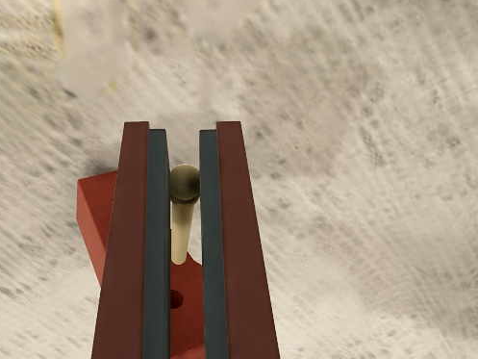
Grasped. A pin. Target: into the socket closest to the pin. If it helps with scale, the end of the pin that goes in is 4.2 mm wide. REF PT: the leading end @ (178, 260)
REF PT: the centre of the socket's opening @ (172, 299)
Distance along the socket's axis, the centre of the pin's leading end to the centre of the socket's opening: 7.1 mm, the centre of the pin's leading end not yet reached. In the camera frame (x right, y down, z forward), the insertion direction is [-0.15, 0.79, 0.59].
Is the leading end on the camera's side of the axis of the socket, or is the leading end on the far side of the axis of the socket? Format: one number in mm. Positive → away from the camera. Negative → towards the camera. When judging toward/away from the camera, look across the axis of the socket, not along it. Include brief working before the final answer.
Leading end at (178, 260), socket at (172, 299)
Gap along the axis ≈ 7.1 mm
Pushed straight in, it lands at (174, 279)
Its miss has a component of 19.7 px away from the camera
Scale that way ≈ 3.55 px/mm
Offset = 19.7 / 3.55 = 5.5 mm
So: +5.5

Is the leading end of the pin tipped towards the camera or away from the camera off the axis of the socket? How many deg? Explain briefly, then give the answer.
Leading end at (178, 260)
30 mm back along its center line: (186, 171)
If it were straight, that would be at (198, 165)
The difference has a component of 7.7 px towards the camera
At about 3.33 px/mm, that's 7.7 / 3.33 = 2.3 mm
Its tail end leans asin(2.3 / 30) = 4° that way, so its leading end points away from the camera
So: Away, 4°

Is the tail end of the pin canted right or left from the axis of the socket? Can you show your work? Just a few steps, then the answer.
Leading end at (178, 260)
30 mm back along its center line: (186, 171)
If it were straight, that would be at (198, 165)
The difference has a component of 10.4 px left
At about 5.01 px/mm, that's 10.4 / 5.01 = 2.1 mm
Its tail end leans asin(2.1 / 30) = 4° that way, so its leading end points right
So: Left

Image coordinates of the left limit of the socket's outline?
(161, 296)

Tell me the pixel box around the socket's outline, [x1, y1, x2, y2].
[161, 289, 183, 308]

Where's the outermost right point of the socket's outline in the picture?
(183, 301)

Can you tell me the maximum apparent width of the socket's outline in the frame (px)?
22 px

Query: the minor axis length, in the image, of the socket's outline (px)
19 px

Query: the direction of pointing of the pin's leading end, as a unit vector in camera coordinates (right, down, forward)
[-0.07, 0.76, 0.65]

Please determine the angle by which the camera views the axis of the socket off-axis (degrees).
35°

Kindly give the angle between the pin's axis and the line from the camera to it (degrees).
35°
